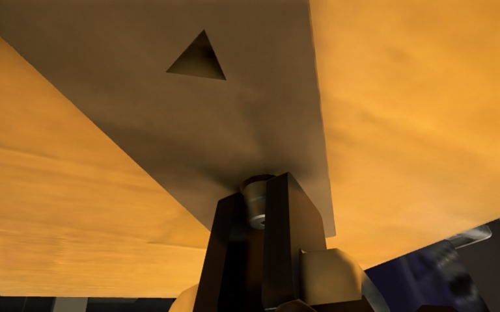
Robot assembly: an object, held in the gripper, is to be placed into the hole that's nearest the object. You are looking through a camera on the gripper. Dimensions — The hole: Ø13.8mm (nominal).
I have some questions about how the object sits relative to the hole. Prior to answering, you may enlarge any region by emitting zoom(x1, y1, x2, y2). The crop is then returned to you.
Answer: zoom(220, 150, 320, 250)
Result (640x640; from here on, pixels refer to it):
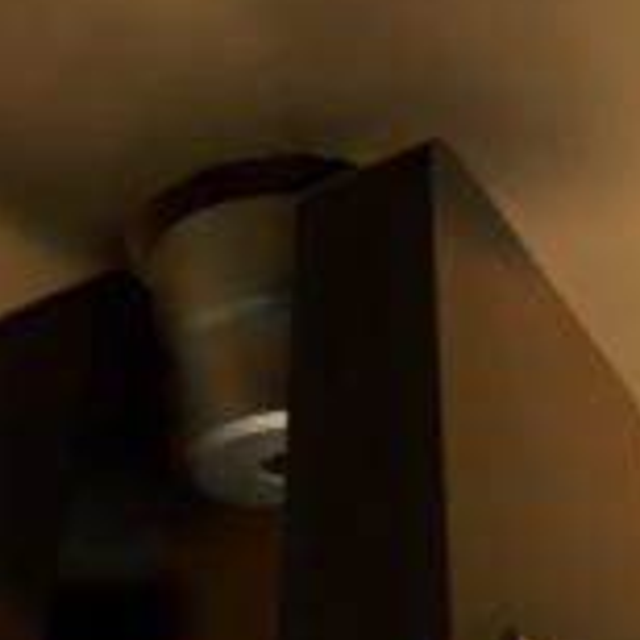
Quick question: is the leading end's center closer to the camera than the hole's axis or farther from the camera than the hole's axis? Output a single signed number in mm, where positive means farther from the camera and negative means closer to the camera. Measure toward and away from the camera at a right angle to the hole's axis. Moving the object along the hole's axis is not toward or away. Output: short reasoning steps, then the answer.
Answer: Leading end at (261, 250), hole at (264, 229)
Gap along the axis ≈ 3.9 mm
Pushed straight in, it lands at (251, 179)
Its miss has a component of 51.5 px closer to the camera
Scale that way ≈ 10.28 px/mm
Offset = 51.5 / 10.28 = 5.0 mm
So: -5.0
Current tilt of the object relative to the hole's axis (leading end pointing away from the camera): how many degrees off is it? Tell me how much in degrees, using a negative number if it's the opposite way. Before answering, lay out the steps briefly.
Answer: Leading end at (261, 250)
10 mm back along its center line: (286, 446)
If it were straight, that would be at (289, 447)
The difference has a component of 1.3 px closer to the camera
At about 9.18 px/mm, that's 1.3 / 9.18 = 0.1 mm
Its back end leans asin(0.1 / 10) = 1° that way, so its leading end points farther from the camera
So: 1
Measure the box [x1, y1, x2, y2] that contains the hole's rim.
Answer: [128, 154, 401, 295]
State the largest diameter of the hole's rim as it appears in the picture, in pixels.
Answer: 276 px
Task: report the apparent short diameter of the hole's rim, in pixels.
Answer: 137 px
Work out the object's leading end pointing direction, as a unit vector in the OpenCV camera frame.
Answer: [-0.09, -0.80, 0.59]
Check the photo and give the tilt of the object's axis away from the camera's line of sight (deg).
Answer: 60°
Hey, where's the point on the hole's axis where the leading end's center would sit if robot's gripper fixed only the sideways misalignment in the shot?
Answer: (274, 298)
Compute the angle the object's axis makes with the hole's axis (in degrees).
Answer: 1°
